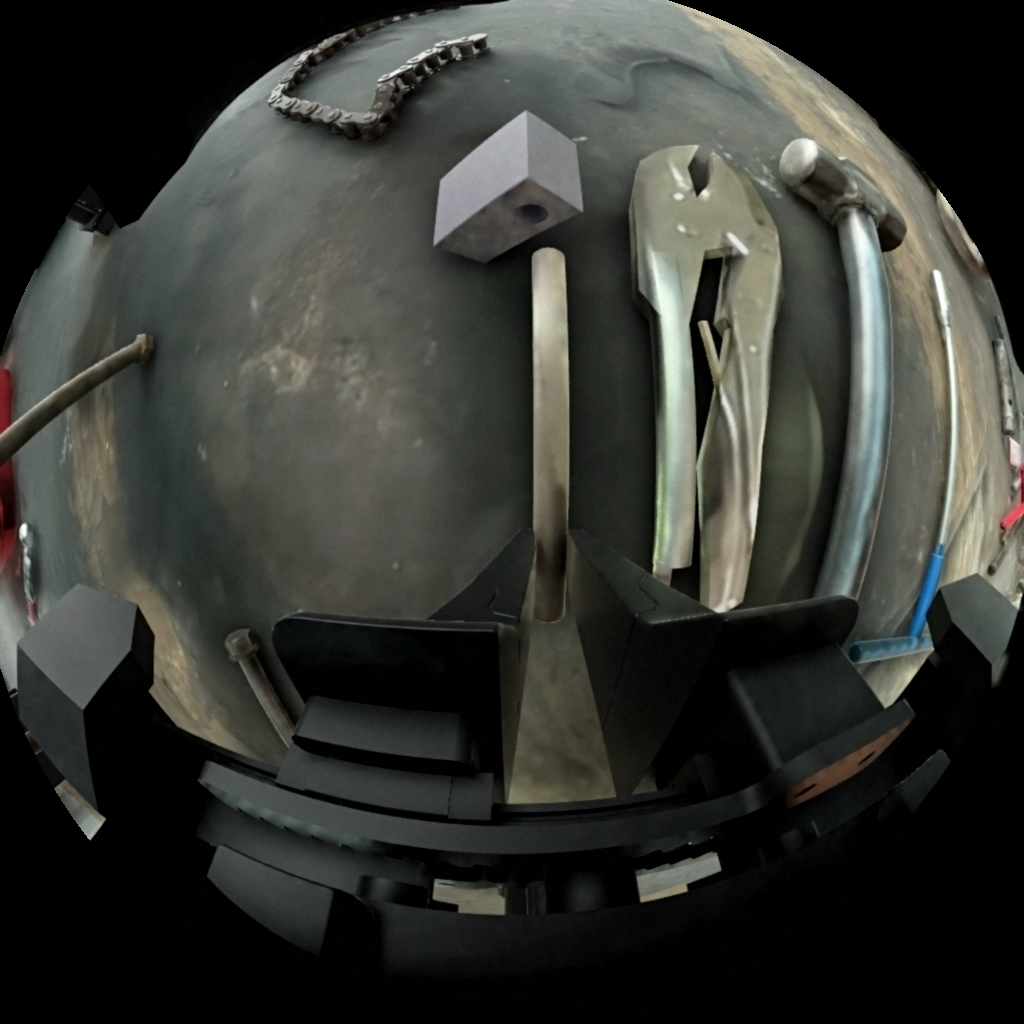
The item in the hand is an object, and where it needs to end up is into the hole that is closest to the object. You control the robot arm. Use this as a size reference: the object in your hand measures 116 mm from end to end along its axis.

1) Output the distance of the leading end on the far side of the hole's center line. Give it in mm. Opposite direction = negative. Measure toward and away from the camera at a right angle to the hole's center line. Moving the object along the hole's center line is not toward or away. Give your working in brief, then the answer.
Leading end at (548,253), hole at (530,214)
Gap along the axis ≈ 12.4 mm
Pushed straight in, it lands at (546,224)
Its miss has a component of 10.2 px away from the camera
Scale that way ≈ 1.71 px/mm
Offset = 10.2 / 1.71 = 6.0 mm
=> 6.0
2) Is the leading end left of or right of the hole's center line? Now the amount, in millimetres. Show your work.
Leading end at (548,253), hole at (530,214)
Gap along the axis ≈ 12.4 mm
Pushed straight in, it lands at (546,224)
Its miss has a component of 15.7 px right
Scale that way ≈ 3.15 px/mm
Offset = 15.7 / 3.15 = 5.0 mm
=> Right, 5.0 mm
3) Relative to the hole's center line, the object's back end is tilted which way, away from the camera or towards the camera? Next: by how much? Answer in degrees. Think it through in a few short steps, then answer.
Leading end at (548,253)
50 mm back along its center line: (551,403)
If it were straight, that would be at (550,403)
The difference has a component of 0.1 px away from the camera
At about 0.52 px/mm, that's 0.1 / 0.52 = 0.2 mm
Its back end leans asin(0.2 / 50) = 0° that way
=> 0°
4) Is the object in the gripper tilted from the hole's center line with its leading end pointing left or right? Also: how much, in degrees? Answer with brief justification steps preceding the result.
Leading end at (548,253)
50 mm back along its center line: (551,403)
If it were straight, that would be at (550,403)
The difference has a component of 0.6 px right
At about 3.46 px/mm, that's 0.6 / 3.46 = 0.2 mm
Its back end leans asin(0.2 / 50) = 0° that way
=> 0°
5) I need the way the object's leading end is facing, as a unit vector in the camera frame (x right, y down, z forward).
[0.00, -0.99, -0.15]
